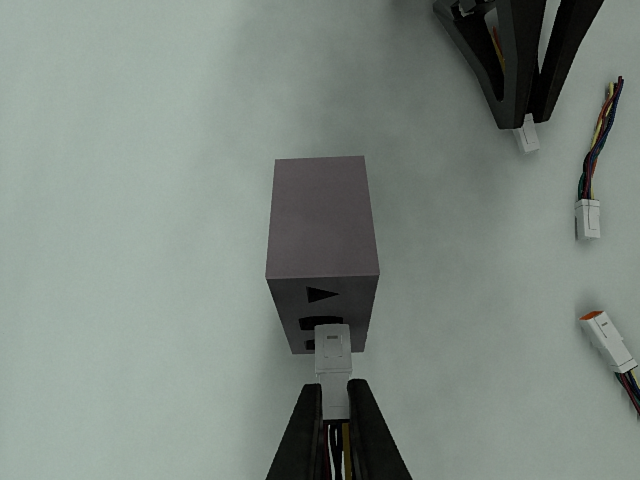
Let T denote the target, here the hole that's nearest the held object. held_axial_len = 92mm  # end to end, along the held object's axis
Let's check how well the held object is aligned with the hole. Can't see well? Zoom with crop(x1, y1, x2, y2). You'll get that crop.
crop(240, 260, 410, 430)
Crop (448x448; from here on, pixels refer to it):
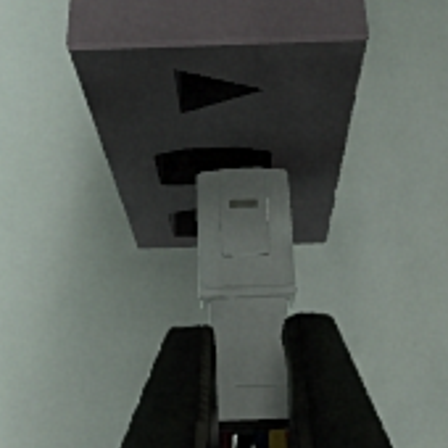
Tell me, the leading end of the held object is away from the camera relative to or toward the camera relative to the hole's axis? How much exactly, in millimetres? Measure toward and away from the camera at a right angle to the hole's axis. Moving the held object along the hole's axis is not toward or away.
away, 3.3 mm
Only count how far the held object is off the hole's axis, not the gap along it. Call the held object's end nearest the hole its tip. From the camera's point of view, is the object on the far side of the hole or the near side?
The far side
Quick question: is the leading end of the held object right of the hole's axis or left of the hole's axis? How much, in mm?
right, 3.3 mm
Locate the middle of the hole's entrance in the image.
[213, 167]
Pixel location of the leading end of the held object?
[242, 179]
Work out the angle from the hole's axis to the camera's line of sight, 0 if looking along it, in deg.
69°
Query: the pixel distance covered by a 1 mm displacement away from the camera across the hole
3.2
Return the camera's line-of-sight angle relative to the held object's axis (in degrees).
70°
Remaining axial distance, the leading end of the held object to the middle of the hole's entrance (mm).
0.4 mm
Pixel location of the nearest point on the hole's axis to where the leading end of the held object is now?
[214, 170]
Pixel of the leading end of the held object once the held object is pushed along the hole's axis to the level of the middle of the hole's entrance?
[241, 176]
